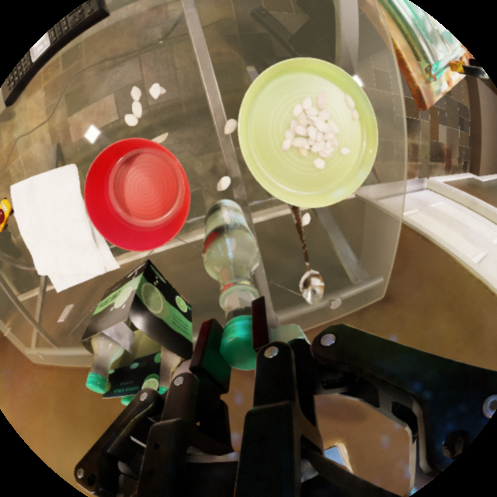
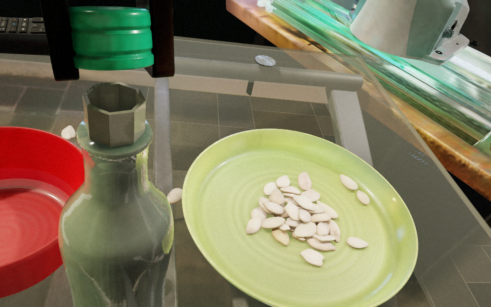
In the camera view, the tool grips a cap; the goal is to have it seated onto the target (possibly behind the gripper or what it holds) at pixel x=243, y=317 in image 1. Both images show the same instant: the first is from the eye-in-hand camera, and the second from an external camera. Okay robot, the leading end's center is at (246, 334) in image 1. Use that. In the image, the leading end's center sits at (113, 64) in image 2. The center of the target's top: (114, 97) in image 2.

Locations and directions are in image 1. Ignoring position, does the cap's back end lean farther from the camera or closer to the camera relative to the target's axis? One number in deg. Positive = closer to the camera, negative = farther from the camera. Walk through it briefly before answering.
If it were straight, the cap would be seen about 55° from end-on
It's seen about 36° from end-on
Its back end leans 55 - 36 = 19° closer to the camera, so its leading end points farther from the camera
So: 19
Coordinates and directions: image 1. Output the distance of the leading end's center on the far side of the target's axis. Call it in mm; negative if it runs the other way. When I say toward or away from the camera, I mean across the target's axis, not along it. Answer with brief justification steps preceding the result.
Image 1: leading end at (246, 334), target at (243, 317)
Image 2: leading end at (113, 64), target at (114, 97)
Let g be the gap along the axis, d the offset away from image 1's camera, and s the offset to the right in image 1
s ≈ -0.1 mm
In image 1 it looks 9.5 mm out along the axis: 0.77 g + 0.64 d = 9.5
In image 2 it looks 10.4 mm out along the axis: 0.83 g - 0.54 d - 0.11 s = 10.4
Solving: g = 12.4 mm, d = -0.1 mm
So: -0.1
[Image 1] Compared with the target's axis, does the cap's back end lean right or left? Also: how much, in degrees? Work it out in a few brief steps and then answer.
Leading end at (246, 334)
10 mm back along its center line: (246, 345)
If it were straight, that would be at (249, 349)
The difference has a component of 2.6 px left
At about 1.97 px/mm, that's 2.6 / 1.97 = 1.3 mm
Its back end leans asin(1.3 / 10) = 7° that way, so its leading end points right
So: 7 degrees left
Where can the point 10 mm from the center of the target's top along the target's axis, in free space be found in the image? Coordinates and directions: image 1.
(245, 330)
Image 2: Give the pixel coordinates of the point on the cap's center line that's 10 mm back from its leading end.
(110, 31)
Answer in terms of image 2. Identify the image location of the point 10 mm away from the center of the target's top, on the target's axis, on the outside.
(113, 71)
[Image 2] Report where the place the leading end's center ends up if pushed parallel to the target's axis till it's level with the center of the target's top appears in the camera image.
(114, 97)
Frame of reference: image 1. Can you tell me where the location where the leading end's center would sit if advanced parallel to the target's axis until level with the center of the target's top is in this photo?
(243, 317)
